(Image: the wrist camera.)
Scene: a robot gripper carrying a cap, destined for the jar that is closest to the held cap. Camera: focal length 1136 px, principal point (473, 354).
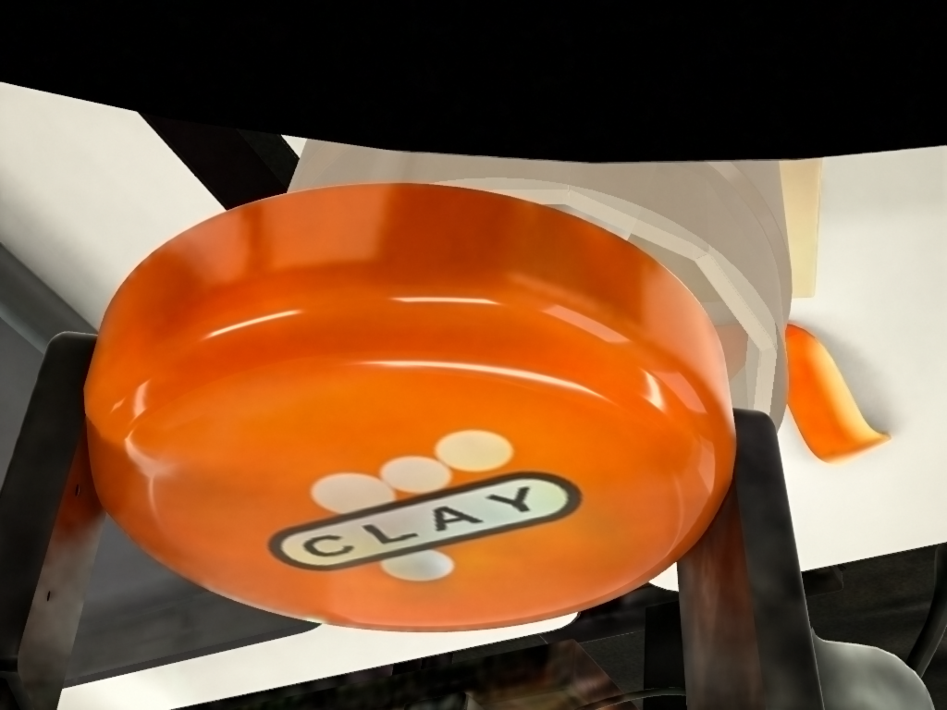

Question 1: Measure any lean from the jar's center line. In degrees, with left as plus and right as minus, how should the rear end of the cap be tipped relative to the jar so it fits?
+7°
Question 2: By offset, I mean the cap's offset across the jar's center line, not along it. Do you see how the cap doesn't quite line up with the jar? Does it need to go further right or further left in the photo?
It needs to go further right.
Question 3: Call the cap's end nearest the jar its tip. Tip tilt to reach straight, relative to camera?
6° away from the camera.
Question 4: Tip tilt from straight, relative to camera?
6° toward the camera.
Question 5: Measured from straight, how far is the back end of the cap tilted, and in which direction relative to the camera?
6°, away from the camera
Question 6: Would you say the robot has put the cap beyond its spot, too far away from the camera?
No
